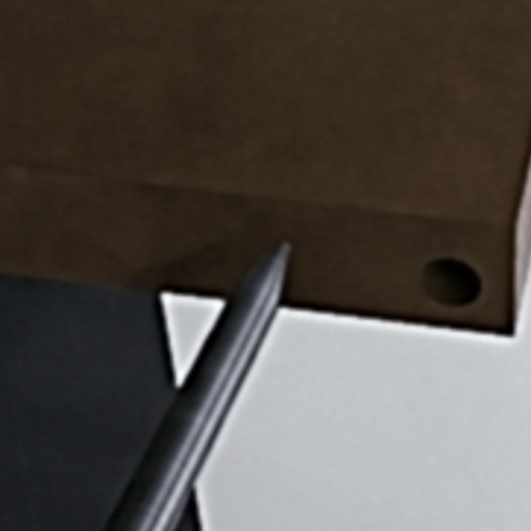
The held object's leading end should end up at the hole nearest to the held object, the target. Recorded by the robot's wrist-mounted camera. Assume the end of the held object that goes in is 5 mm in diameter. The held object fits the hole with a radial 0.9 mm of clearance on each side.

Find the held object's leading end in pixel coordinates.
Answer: (283, 244)
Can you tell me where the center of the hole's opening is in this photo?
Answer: (450, 282)
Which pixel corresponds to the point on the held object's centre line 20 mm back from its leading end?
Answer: (225, 358)
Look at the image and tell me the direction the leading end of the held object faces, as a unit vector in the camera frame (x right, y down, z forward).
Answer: [0.18, -0.38, 0.91]
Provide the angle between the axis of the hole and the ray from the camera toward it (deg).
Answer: 44
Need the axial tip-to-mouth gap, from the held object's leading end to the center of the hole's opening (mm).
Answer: 7.8
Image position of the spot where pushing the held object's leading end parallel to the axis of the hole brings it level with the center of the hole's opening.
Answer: (302, 195)
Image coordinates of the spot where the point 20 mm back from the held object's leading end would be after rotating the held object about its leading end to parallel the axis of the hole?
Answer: (229, 388)
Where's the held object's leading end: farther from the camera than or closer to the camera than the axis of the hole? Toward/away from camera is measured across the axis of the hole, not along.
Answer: closer
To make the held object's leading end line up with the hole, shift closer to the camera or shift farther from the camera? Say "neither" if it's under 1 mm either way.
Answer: farther
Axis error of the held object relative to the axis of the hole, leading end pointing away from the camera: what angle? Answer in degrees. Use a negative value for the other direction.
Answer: 10
